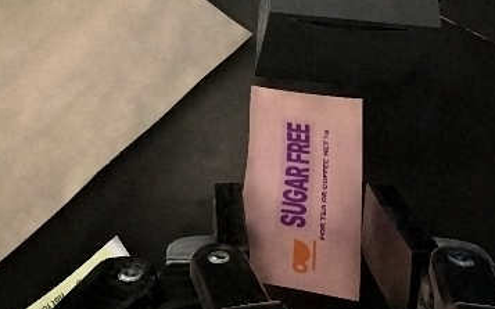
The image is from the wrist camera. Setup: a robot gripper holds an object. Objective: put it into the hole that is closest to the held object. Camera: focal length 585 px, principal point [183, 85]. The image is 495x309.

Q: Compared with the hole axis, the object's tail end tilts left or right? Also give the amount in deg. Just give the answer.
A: left, 2°
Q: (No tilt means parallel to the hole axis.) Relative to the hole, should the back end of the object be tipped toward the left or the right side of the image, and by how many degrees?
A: Toward the right side, 2 degrees
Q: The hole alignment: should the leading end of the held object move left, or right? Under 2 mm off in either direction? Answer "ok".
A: right
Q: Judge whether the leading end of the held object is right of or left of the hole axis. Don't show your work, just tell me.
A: left
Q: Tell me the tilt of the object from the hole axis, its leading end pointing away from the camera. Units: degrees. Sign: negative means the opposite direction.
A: -1
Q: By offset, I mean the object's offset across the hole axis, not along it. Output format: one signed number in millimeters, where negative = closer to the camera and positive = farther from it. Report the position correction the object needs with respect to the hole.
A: -1
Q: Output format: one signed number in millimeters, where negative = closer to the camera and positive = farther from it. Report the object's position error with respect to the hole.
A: 1
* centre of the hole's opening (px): [350, 27]
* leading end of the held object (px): [306, 92]
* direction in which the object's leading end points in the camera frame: [0.13, -0.88, 0.45]
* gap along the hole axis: 24 mm
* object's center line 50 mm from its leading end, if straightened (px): [303, 248]
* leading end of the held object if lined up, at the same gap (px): [352, 90]
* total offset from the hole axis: 14 mm
